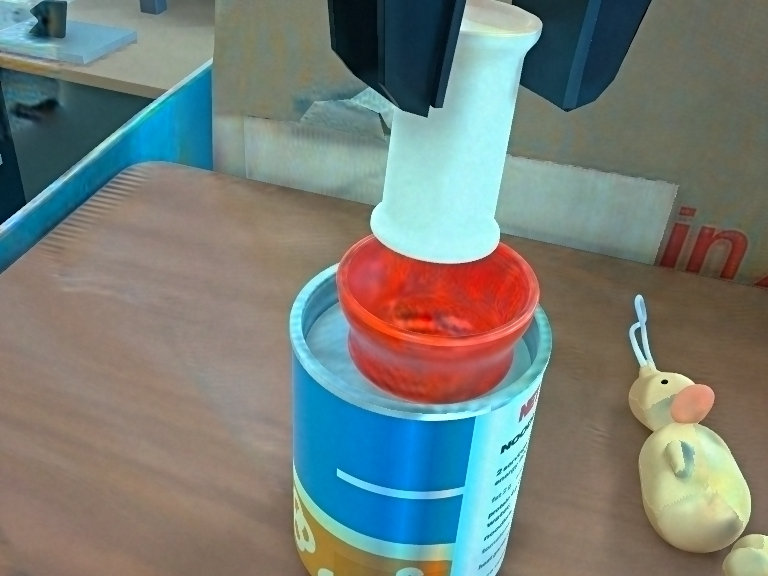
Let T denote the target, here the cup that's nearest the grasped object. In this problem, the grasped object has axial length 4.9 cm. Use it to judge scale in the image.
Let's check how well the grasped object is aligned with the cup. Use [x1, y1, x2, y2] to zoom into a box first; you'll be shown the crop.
[190, 0, 660, 470]
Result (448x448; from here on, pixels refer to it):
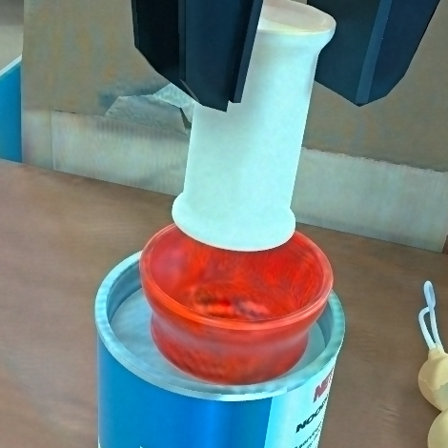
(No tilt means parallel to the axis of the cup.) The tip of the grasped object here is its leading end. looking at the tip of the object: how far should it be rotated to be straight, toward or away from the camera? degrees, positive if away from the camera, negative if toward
+5°
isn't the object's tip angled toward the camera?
yes
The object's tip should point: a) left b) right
b
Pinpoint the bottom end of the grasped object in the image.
(232, 220)
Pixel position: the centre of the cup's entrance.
(236, 263)
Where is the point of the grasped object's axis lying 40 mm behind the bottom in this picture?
(259, 55)
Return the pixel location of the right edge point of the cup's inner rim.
(324, 272)
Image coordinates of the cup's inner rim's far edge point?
(241, 217)
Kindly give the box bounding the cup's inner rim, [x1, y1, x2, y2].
[148, 216, 324, 318]
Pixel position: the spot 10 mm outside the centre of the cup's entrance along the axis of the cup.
(240, 229)
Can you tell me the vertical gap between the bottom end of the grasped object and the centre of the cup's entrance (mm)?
11.9 mm
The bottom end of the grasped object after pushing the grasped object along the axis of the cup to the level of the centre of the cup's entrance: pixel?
(228, 262)
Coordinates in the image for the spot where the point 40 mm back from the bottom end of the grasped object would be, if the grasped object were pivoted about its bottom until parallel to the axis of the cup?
(249, 59)
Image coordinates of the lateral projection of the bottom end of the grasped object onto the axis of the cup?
(241, 222)
